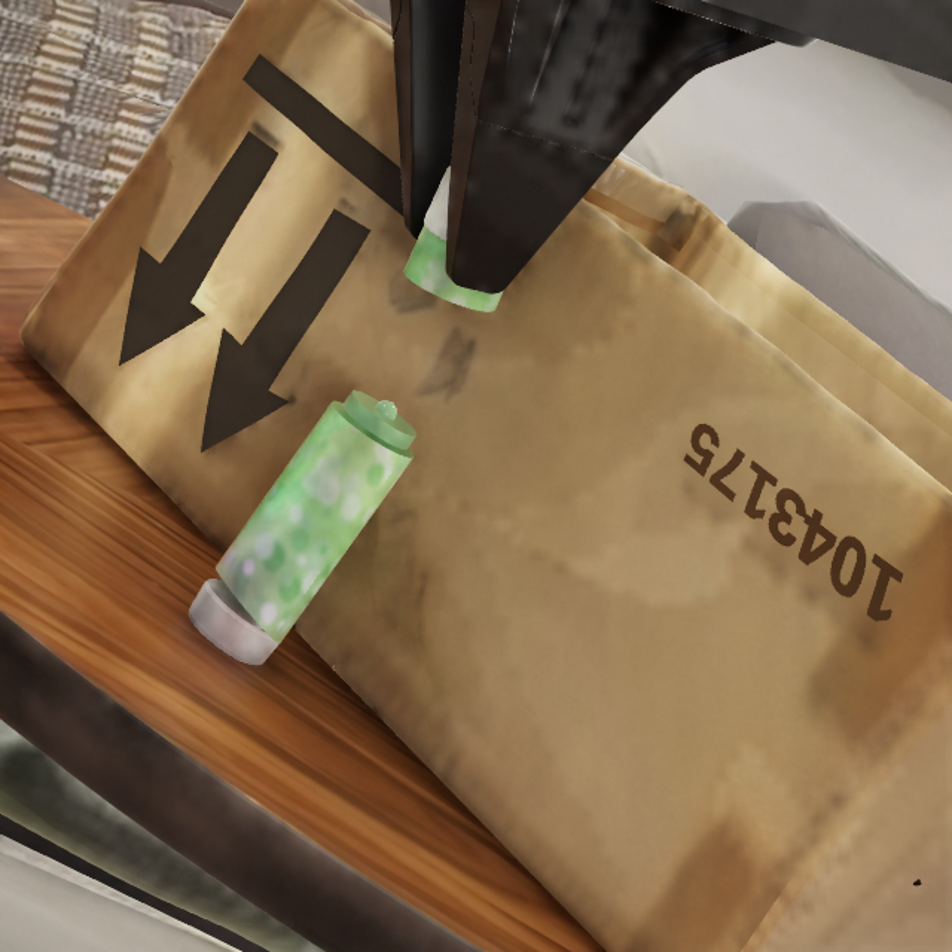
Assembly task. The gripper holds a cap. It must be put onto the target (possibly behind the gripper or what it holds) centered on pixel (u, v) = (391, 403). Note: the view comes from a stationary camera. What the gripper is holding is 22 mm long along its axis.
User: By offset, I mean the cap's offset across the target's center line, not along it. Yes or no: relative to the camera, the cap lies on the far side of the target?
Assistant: Yes
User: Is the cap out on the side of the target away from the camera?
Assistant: Yes
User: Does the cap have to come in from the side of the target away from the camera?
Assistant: Yes
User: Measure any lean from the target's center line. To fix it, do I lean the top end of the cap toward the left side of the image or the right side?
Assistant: Right side
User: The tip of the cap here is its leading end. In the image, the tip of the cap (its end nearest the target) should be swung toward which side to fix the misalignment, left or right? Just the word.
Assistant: left
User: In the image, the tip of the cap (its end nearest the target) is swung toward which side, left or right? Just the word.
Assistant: right
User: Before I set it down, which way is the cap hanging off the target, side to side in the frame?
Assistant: Left
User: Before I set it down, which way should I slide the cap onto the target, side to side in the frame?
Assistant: Right
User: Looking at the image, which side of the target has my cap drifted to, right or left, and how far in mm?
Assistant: Left, 3.0 mm
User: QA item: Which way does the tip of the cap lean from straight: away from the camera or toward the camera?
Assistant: The tip leans 5° away from the camera.
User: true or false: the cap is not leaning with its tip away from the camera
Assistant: false
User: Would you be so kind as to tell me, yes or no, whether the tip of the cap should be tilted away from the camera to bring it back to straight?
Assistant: No
